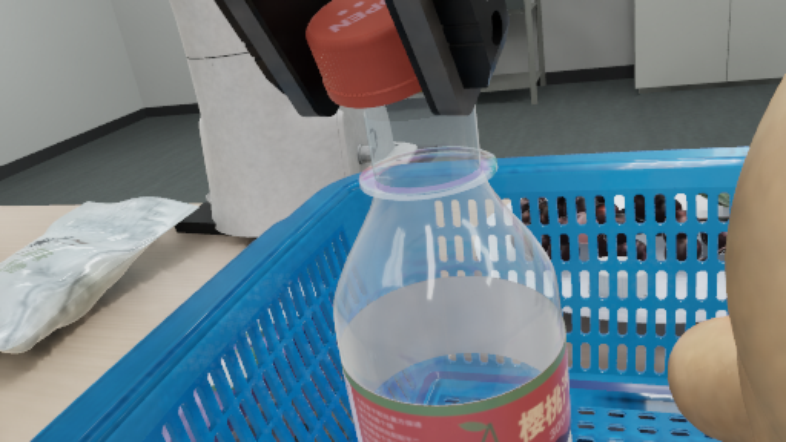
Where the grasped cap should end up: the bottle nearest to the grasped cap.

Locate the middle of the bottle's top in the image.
(427,167)

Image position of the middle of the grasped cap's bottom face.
(389,70)

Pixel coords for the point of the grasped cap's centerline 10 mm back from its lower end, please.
(374,29)

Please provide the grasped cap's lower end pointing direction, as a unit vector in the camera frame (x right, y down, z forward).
[0.30, 0.72, 0.63]

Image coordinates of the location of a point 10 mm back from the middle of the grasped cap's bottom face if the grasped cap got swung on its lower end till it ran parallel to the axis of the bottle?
(381,23)

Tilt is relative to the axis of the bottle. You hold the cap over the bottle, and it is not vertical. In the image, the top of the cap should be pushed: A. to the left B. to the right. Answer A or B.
B

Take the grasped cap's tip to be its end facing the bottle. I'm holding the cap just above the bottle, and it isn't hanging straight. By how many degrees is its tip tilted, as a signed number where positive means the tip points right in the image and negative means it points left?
9°

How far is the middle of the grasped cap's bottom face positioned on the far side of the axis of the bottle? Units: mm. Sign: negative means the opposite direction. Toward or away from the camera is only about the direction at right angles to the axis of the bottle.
+3

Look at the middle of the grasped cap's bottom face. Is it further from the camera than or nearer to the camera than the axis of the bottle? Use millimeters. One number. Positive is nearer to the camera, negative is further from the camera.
-3

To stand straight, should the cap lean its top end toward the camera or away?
away

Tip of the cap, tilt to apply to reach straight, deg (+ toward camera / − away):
18°

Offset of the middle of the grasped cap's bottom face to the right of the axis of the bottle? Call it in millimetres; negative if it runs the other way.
-5
